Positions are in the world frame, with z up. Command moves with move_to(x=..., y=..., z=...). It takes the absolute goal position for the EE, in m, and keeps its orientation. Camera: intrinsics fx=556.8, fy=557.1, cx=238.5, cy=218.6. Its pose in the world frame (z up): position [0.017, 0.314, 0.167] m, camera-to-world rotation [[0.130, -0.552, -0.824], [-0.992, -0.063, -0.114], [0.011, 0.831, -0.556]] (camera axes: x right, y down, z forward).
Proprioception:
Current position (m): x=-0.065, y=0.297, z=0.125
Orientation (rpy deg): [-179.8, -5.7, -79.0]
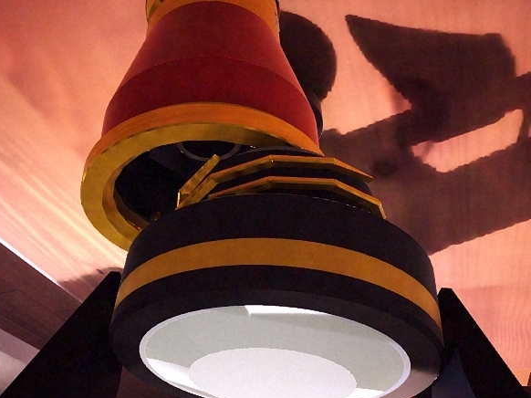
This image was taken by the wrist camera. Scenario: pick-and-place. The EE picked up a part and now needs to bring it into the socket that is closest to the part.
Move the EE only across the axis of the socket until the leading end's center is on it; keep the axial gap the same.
move_to(x=-0.079, y=0.310, z=0.125)
